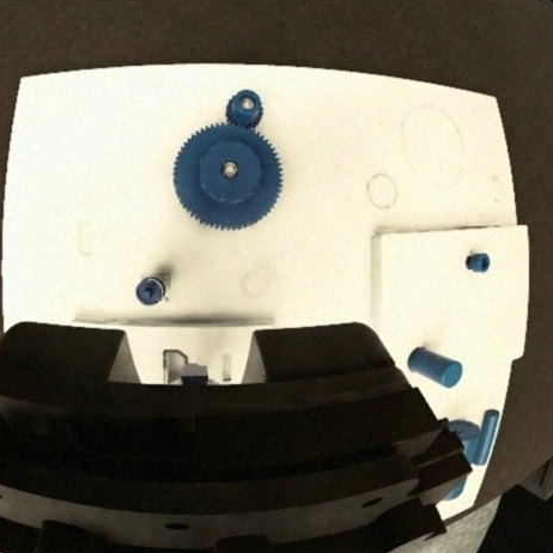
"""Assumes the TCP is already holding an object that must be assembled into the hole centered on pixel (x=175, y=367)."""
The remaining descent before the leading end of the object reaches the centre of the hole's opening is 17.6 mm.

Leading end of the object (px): (195, 378)
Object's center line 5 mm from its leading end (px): (195, 382)
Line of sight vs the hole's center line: 20 deg
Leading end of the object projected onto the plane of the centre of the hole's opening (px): (195, 367)
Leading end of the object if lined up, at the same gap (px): (173, 379)
